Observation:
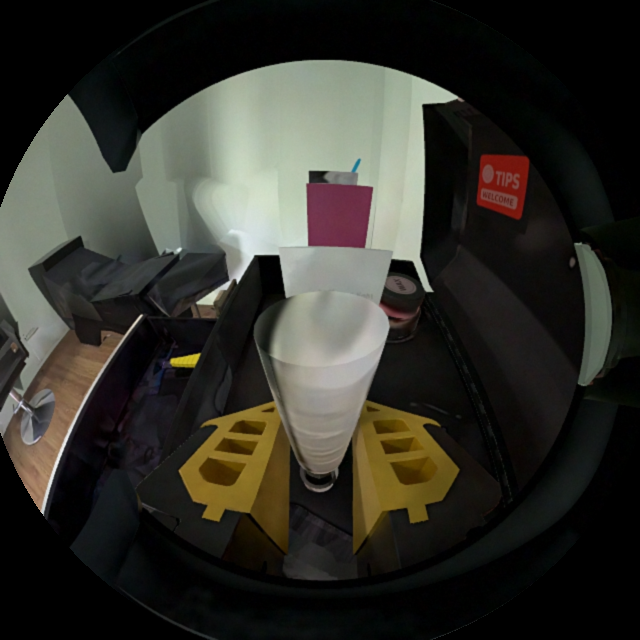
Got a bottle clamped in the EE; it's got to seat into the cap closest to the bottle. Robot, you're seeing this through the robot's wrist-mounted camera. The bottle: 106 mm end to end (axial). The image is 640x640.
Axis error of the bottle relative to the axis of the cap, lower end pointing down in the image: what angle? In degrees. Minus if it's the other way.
3
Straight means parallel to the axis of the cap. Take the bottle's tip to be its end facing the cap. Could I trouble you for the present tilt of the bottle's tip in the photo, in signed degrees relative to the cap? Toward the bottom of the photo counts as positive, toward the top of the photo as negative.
+3°
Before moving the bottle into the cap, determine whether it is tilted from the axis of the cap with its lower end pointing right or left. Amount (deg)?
0°
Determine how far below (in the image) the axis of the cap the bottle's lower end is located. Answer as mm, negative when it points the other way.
-1.8
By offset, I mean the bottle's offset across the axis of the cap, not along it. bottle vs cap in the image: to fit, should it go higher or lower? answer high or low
low
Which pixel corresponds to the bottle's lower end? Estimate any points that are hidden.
(319, 465)
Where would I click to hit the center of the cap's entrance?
(319, 471)
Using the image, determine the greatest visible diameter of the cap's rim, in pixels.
31 px
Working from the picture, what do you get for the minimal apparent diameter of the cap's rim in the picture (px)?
27 px
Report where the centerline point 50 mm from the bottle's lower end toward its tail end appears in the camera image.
(320, 430)
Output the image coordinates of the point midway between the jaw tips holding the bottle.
(321, 406)
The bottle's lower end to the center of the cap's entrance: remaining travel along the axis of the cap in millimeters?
Unclear when looking along the axis: roughly 3 to 19 mm. A side view would settle it.
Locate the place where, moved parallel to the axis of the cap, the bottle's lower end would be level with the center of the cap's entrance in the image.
(318, 468)
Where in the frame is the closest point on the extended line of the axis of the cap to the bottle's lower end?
(319, 468)
